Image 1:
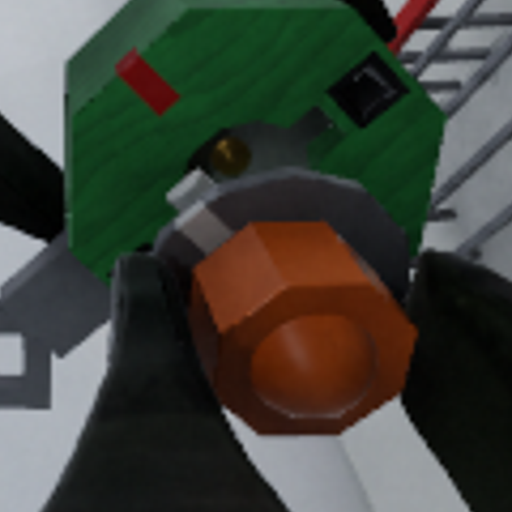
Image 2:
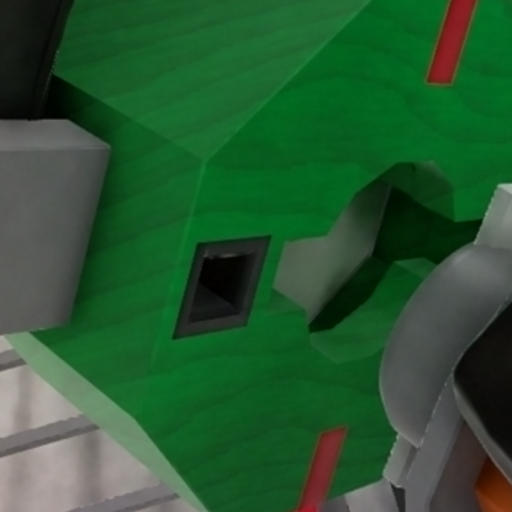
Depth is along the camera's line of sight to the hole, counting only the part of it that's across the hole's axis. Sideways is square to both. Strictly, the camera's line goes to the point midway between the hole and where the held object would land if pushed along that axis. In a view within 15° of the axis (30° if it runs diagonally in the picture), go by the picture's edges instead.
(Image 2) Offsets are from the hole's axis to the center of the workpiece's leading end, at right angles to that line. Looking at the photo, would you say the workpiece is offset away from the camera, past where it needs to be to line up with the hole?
No
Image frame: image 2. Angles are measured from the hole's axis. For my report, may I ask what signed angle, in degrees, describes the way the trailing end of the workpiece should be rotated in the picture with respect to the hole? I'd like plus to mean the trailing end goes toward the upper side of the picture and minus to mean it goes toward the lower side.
+5°
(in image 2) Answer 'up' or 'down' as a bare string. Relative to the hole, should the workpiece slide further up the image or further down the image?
up
